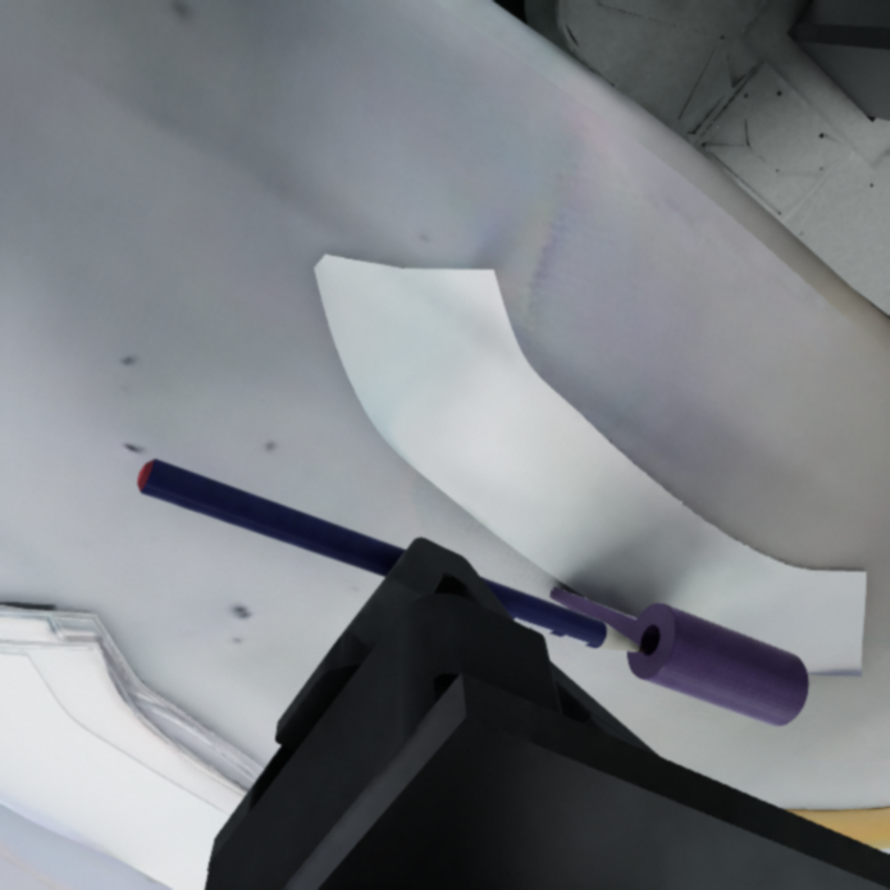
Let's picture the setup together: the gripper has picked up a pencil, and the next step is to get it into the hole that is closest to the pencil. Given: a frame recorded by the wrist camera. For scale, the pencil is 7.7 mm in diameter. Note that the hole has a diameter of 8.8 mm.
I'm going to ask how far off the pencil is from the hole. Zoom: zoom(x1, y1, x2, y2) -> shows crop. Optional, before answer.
zoom(560, 580, 700, 720)
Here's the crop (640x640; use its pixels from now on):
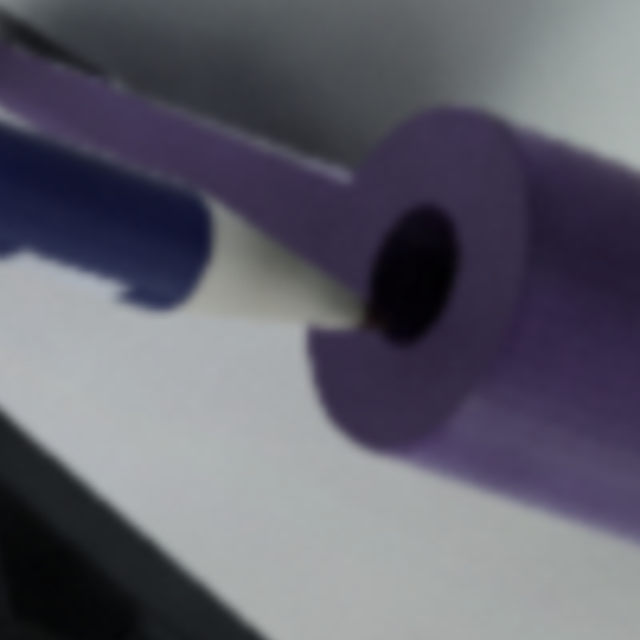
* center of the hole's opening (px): (413, 274)
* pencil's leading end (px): (388, 324)
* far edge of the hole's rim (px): (374, 261)
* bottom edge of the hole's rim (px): (390, 344)
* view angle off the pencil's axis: 47.0°
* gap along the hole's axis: 0 mm
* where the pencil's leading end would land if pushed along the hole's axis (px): (395, 327)
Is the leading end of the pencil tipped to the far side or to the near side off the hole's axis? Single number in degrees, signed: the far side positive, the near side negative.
9.9
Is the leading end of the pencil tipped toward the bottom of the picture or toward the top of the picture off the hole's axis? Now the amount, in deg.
up, 0.4°
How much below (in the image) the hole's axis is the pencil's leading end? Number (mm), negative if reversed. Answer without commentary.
3
